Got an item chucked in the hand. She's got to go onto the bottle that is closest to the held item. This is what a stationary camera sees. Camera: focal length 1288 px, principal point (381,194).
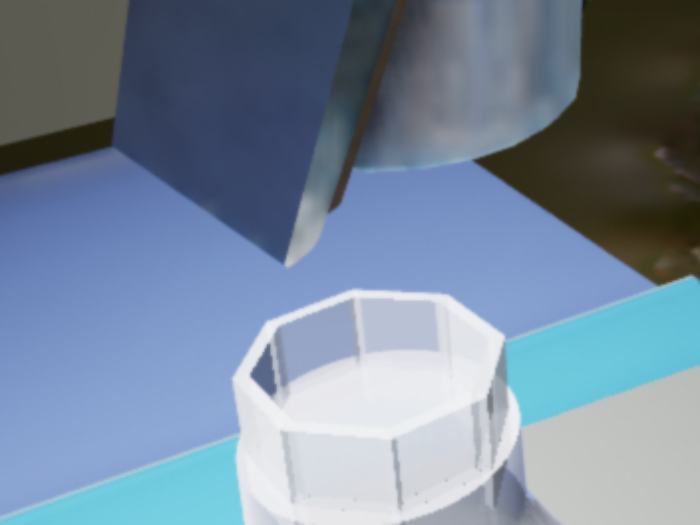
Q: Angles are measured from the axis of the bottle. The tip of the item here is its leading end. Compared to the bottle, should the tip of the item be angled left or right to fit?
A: Right.
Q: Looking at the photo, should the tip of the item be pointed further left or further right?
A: It should be pointed further right.
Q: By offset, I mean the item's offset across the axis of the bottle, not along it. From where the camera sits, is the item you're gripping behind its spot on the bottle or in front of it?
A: In front
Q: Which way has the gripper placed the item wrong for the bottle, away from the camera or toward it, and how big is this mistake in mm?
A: Toward the camera, 3.6 mm.
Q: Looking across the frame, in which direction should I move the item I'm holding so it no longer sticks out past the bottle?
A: To the left.
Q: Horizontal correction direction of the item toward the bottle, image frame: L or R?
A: L
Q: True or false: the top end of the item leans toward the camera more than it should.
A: True
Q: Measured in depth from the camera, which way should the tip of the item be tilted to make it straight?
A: Toward the camera
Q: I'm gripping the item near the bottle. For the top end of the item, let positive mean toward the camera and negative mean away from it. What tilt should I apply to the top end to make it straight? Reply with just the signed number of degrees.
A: -2.3
